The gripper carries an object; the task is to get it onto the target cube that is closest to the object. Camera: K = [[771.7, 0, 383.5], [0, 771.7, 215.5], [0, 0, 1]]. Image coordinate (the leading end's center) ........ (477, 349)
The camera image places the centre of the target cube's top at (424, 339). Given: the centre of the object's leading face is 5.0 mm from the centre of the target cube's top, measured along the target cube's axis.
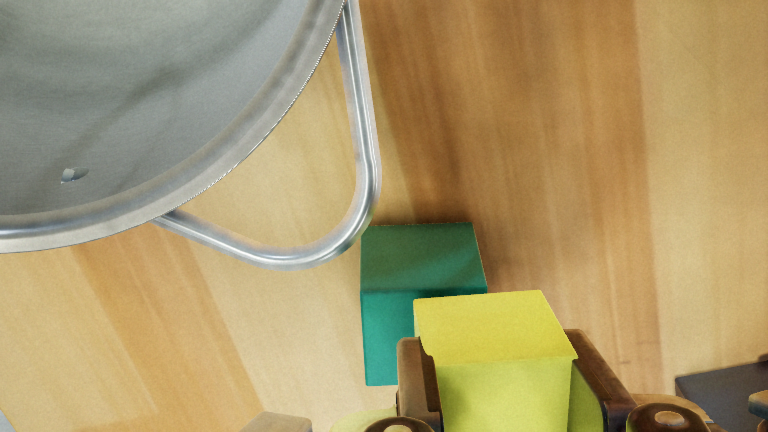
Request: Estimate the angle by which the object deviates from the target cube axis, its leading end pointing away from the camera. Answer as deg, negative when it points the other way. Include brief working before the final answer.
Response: Leading end at (477, 349)
20 mm back along its center line: (494, 398)
If it were straight, that would be at (489, 412)
The difference has a component of 11.9 px nearer to the camera
At about 3.51 px/mm, that's 11.9 / 3.51 = 3.4 mm
Its rear end leans asin(3.4 / 20) = 10° that way, so its leading end points further from the camera
Final answer: +10
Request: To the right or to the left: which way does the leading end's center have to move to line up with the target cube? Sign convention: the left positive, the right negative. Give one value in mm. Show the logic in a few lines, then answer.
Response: Leading end at (477, 349), target cube at (424, 339)
Gap along the axis ≈ 5.0 mm
Pushed straight on, it lands at (475, 335)
Its miss has a component of 50.9 px to the right
Scale that way ≈ 4.24 px/mm
Offset = 50.9 / 4.24 = 12.0 mm
Final answer: +12.0
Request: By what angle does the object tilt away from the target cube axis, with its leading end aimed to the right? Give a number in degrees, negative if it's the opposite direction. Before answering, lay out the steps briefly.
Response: Leading end at (477, 349)
20 mm back along its center line: (494, 398)
If it were straight, that would be at (489, 412)
The difference has a component of 6.3 px to the right
At about 4.84 px/mm, that's 6.3 / 4.84 = 1.3 mm
Its rear end leans asin(1.3 / 20) = 4° that way, so its leading end points to the left
Final answer: -4
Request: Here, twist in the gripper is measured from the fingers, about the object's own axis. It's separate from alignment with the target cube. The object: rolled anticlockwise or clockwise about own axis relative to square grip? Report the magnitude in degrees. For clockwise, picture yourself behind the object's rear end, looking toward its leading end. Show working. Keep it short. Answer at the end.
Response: Across its leading end, its midline runs from (415, 354) to (539, 344)
Square in the fingers, that would run from (415, 352) to (539, 345)
So it's rolled about 1° anticlockwise
Final answer: 1° anticlockwise
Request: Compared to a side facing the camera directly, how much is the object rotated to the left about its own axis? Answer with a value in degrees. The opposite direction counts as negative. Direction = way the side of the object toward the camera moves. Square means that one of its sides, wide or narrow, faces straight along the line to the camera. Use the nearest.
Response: -16
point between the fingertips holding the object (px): (488, 368)
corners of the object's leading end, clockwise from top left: (412, 298), (541, 288), (538, 397), (417, 407)
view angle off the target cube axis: 40°
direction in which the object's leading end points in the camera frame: [-0.06, -0.35, 0.93]
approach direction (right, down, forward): [-0.02, -0.51, 0.86]
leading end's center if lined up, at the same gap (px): (425, 353)
